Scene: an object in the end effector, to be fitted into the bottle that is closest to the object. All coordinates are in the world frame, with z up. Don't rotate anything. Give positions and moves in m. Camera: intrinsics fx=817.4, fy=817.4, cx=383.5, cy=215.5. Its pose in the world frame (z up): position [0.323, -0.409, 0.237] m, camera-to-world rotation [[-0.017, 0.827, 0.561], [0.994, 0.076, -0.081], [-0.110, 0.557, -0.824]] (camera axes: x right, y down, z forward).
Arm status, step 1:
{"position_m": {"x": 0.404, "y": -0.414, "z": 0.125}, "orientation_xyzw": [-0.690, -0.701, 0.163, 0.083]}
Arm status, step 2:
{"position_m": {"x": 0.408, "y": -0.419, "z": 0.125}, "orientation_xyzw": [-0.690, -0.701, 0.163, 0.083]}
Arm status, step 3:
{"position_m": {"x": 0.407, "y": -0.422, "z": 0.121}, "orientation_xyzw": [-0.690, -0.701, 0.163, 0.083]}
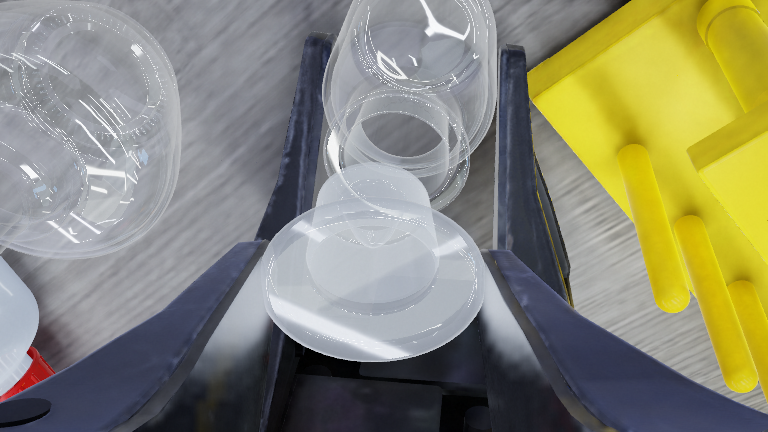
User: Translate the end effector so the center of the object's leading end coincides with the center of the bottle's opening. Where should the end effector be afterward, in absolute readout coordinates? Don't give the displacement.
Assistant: {"x": 0.414, "y": -0.421, "z": 0.091}

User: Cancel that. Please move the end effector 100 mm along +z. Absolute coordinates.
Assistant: {"x": 0.407, "y": -0.422, "z": 0.221}
